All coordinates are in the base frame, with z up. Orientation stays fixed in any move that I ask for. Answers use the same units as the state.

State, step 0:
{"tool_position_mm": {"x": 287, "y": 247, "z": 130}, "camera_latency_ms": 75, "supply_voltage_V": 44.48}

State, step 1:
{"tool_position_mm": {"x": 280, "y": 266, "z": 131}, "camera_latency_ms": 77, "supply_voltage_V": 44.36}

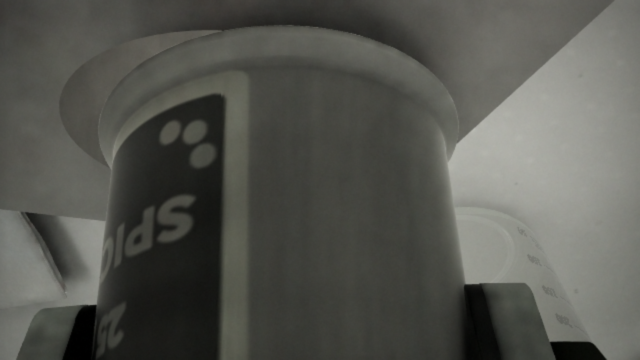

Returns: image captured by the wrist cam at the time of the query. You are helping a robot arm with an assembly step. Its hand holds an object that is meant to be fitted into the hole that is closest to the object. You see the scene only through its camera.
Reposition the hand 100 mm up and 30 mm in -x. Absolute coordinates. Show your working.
Now at {"x": 280, "y": 266, "z": 131}
Move by {"x": -30, "y": 0, "z": 100}
x: 280 - 30 = 250
y: 266 + 0 = 266
z: 131 + 100 = 231
Final answer: {"x": 250, "y": 266, "z": 231}
